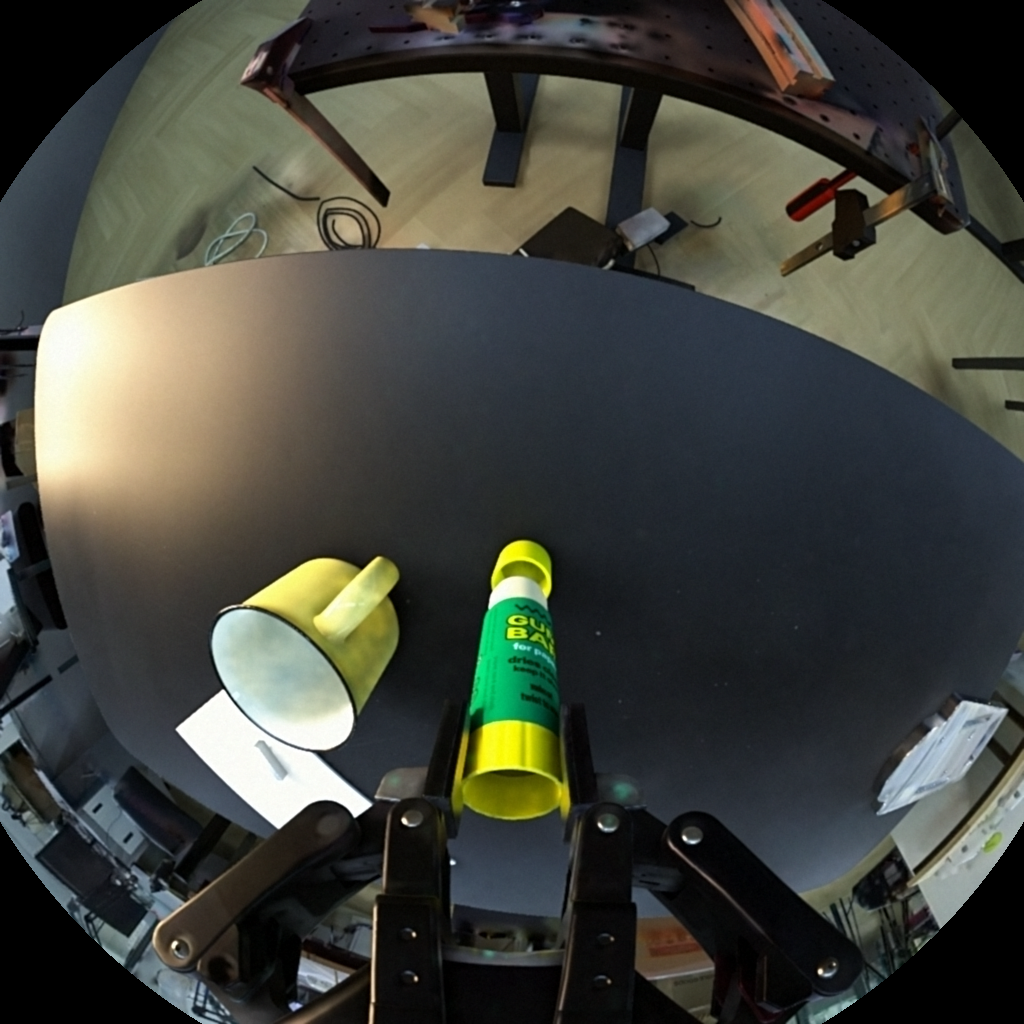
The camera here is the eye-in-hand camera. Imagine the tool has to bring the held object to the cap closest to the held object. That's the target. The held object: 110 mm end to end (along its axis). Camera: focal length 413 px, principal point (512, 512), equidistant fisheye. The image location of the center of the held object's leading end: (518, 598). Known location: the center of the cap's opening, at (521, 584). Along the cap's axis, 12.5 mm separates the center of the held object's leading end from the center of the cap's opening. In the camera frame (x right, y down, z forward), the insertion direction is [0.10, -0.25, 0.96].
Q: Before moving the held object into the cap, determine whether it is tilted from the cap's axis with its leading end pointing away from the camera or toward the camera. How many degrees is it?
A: toward, 4 degrees

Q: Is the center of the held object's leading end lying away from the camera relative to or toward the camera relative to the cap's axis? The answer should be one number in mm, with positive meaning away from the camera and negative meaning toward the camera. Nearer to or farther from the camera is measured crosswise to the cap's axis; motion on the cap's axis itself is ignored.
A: 1.6

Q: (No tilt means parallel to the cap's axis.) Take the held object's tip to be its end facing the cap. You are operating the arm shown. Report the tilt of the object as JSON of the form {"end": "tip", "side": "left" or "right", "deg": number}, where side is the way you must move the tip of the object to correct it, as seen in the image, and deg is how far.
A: {"end": "tip", "side": "right", "deg": 4}

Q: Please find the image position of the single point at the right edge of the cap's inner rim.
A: (547, 589)

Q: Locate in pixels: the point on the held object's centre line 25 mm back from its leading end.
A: (517, 627)

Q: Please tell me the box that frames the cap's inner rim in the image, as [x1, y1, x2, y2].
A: [494, 559, 548, 608]

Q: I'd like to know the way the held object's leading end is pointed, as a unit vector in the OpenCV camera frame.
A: [0.03, -0.32, 0.95]

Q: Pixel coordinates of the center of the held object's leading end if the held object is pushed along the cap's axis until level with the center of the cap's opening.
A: (520, 587)

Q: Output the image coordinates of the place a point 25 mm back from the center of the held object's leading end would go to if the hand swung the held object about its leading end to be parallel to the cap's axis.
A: (513, 623)

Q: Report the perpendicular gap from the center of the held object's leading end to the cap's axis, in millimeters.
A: 1.6 mm
